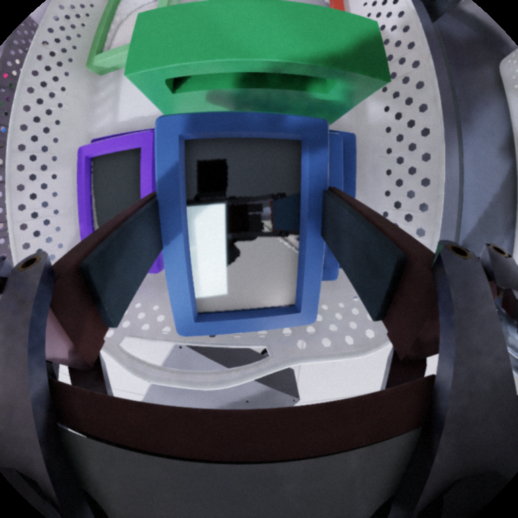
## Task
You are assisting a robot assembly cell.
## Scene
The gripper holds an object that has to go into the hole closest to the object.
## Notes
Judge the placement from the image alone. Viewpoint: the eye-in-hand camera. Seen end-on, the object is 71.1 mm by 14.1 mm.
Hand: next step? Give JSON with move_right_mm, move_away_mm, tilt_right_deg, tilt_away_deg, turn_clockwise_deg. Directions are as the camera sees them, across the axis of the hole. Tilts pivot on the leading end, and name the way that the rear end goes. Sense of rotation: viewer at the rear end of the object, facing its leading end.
{"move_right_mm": 3.3, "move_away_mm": -0.1, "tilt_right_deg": 0, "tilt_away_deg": -4, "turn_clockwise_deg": -6}
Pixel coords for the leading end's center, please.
(243, 113)
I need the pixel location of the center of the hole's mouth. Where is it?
(251, 80)
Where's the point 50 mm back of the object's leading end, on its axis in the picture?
(244, 231)
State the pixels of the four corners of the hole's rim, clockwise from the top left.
(162, 79), (339, 80), (327, 94), (172, 93)
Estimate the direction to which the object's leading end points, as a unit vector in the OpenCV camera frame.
[0.00, -0.94, -0.33]
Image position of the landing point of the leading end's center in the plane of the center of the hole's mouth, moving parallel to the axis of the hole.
(243, 80)
